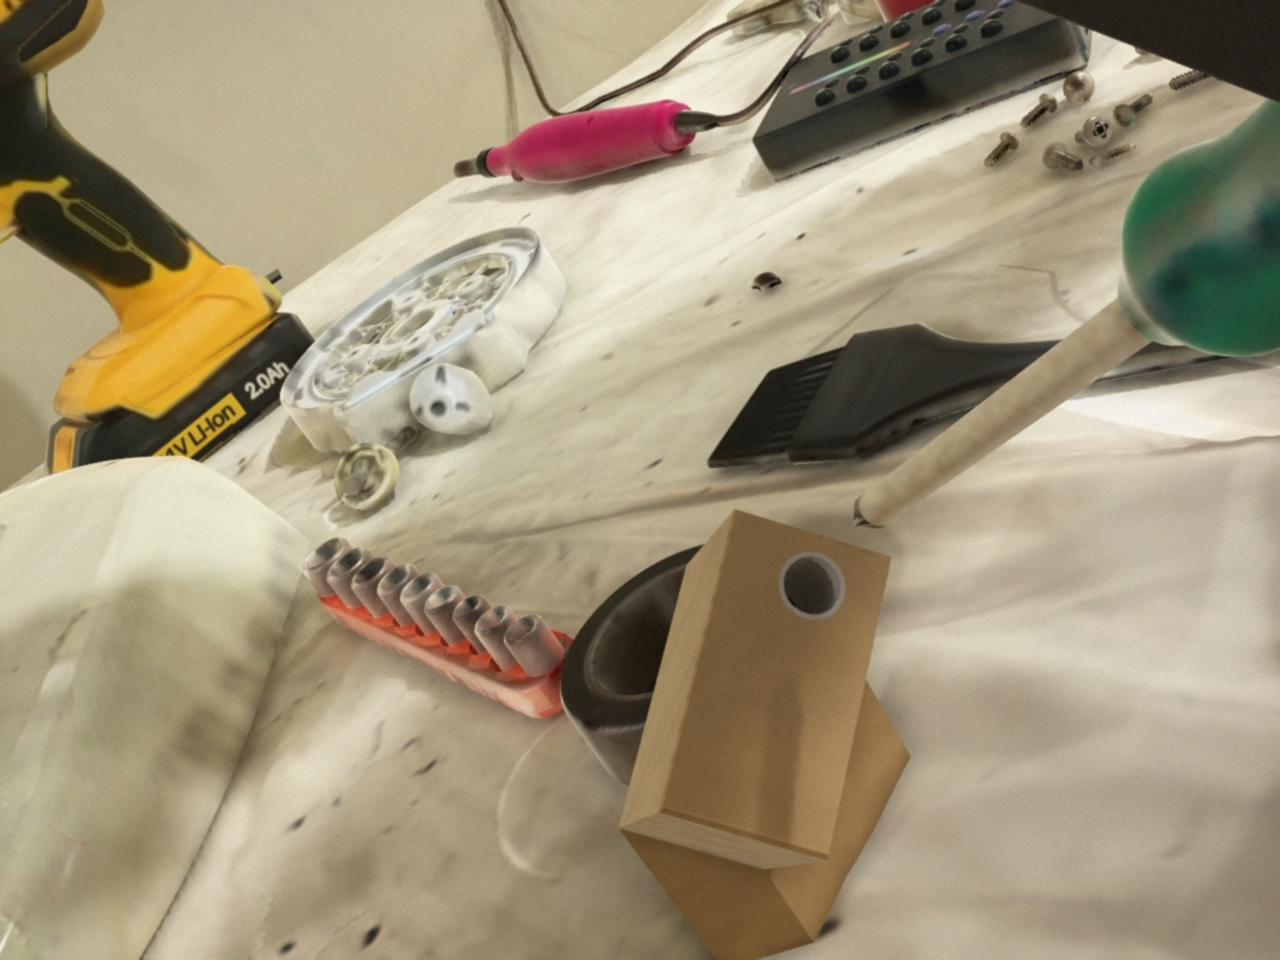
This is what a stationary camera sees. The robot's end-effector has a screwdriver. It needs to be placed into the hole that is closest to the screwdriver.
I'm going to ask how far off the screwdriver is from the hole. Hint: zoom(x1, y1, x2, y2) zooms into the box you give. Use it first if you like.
zoom(740, 430, 990, 680)
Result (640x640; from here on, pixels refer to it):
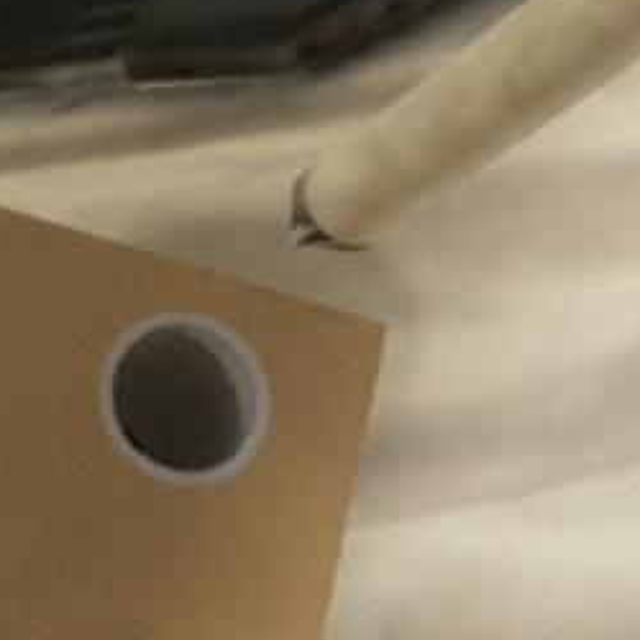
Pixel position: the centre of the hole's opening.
(184, 397)
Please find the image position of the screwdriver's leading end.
(301, 234)
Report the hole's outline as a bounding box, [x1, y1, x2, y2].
[111, 324, 257, 472]
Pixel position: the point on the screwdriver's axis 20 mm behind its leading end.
(457, 122)
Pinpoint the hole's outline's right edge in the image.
(258, 400)
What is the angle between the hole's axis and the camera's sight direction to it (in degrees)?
21
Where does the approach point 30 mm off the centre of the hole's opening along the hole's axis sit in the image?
(357, 263)
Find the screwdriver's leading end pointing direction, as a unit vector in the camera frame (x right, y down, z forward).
[-0.21, 0.28, 0.94]
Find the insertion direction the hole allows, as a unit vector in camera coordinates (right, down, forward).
[-0.17, 0.28, 0.94]
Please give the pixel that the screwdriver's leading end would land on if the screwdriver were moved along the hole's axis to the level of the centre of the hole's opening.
(176, 338)
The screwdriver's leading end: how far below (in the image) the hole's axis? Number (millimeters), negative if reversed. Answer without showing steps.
-3.4
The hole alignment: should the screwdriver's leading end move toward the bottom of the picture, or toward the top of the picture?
down
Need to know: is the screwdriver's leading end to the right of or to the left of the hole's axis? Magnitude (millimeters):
0.3 mm left
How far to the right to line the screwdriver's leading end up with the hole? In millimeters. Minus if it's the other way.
0.3
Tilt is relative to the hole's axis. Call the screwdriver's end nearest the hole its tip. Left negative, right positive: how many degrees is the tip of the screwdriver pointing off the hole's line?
-3°
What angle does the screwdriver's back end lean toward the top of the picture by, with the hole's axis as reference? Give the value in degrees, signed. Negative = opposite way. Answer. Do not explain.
0
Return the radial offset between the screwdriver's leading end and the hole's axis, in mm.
3.4
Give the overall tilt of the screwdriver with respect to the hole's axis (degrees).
3
